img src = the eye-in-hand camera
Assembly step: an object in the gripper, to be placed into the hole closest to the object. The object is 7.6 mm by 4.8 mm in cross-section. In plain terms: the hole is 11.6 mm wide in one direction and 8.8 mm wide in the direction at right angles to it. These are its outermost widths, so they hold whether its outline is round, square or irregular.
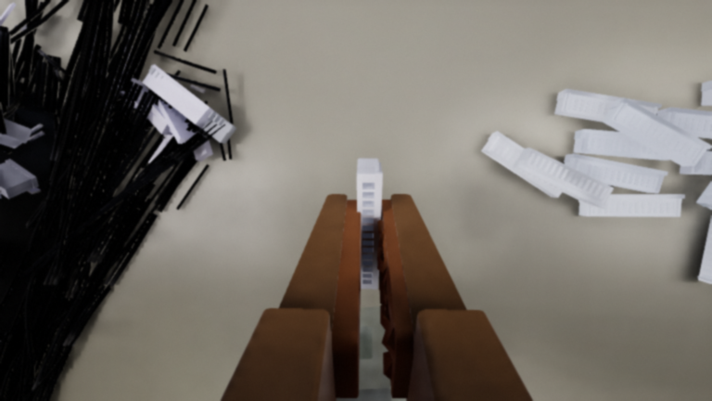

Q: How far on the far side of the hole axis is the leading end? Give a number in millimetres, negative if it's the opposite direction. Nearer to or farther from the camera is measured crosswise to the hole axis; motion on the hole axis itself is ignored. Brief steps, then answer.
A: Leading end at (368, 277), hole at (355, 342)
Gap along the axis ≈ 17.4 mm
Pushed straight in, it lands at (375, 335)
Its miss has a component of 3.8 px farther from the camera
Scale that way ≈ 2.75 px/mm
Offset = 3.8 / 2.75 = 1.4 mm
So: 1.4
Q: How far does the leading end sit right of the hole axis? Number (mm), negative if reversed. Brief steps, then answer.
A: Leading end at (368, 277), hole at (355, 342)
Gap along the axis ≈ 17.4 mm
Pushed straight in, it lands at (375, 335)
Its miss has a component of 20.6 px right
Scale that way ≈ 3.81 px/mm
Offset = 20.6 / 3.81 = 5.4 mm
So: 5.4
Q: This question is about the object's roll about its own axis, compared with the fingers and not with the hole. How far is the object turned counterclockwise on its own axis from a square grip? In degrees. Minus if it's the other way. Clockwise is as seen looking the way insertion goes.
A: -1
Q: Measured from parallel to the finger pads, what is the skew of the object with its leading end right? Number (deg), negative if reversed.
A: 0
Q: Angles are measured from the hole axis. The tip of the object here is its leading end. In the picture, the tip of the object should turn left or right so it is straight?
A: right
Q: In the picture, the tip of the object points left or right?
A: left
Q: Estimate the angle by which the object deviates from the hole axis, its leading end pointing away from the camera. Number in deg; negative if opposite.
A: 18
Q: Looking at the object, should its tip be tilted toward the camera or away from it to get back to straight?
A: toward
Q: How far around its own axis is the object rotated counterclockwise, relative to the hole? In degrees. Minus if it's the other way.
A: 0
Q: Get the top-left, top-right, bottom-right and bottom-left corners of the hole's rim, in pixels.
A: (341, 327), (372, 325), (372, 358), (336, 360)
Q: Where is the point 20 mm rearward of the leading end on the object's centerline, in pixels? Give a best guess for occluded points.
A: (369, 212)
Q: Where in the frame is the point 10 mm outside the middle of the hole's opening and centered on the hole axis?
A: (350, 309)
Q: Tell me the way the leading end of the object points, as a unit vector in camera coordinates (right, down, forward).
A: [0.01, 0.83, 0.55]
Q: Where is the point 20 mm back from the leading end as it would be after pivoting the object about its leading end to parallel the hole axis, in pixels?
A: (358, 200)
